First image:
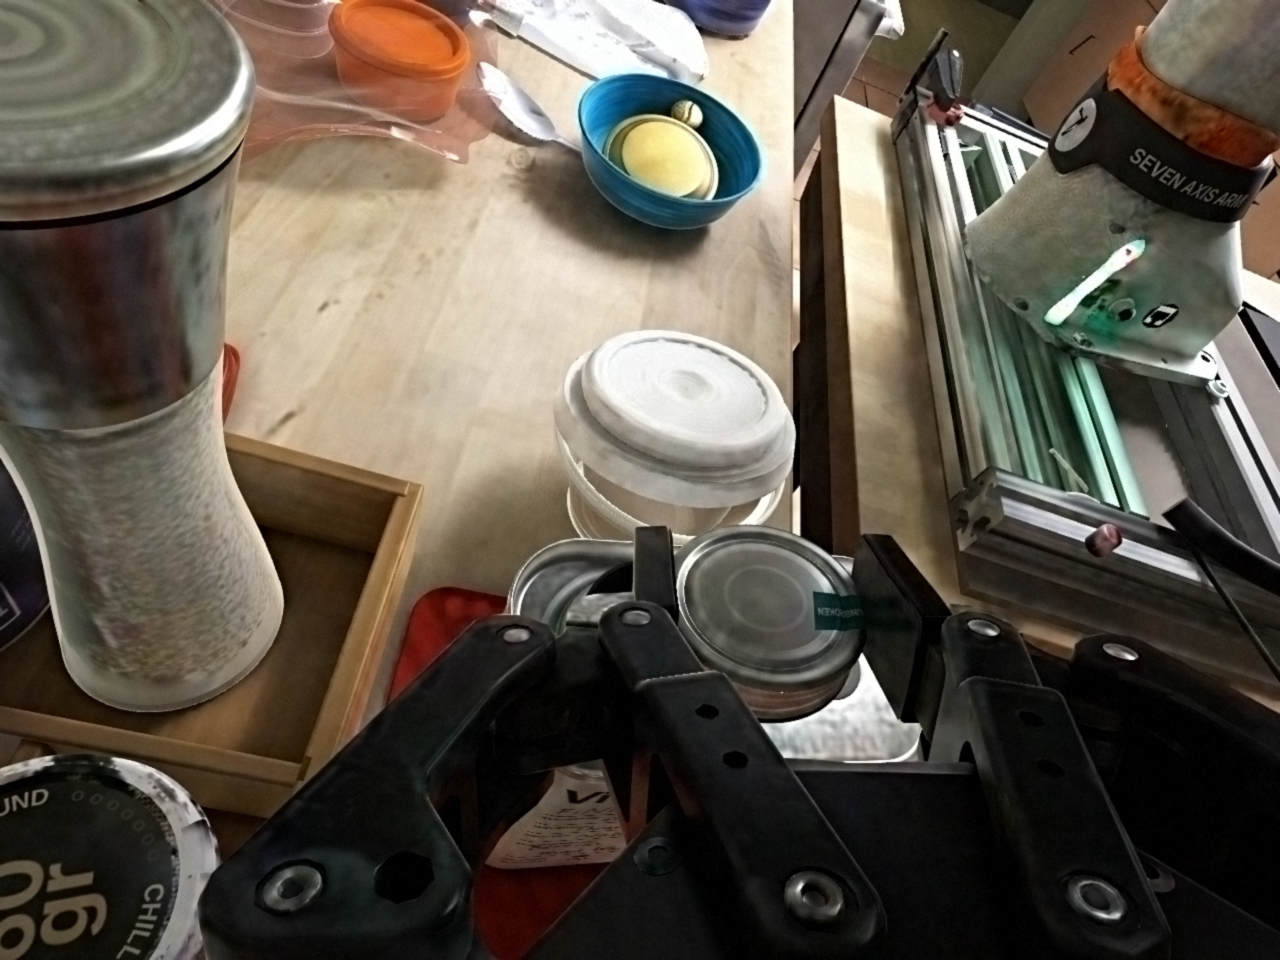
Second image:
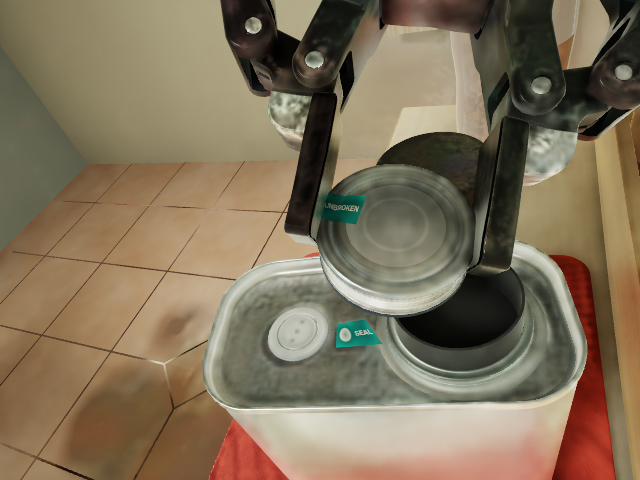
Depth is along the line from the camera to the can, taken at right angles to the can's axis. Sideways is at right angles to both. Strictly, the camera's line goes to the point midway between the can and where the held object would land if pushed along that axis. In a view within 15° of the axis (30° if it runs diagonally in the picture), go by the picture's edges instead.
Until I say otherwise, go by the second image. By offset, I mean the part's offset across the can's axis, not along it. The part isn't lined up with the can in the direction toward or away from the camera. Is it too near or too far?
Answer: Too far
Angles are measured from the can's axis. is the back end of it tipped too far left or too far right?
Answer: right
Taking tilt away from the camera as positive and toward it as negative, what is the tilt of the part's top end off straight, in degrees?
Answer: -13°
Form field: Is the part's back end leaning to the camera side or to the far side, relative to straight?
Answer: The back end leans 13° to the camera side.
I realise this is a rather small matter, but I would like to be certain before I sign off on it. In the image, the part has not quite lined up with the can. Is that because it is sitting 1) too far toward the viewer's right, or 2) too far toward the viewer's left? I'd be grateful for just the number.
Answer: 2
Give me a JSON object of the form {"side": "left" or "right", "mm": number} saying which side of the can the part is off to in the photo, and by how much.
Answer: {"side": "left", "mm": 15.3}
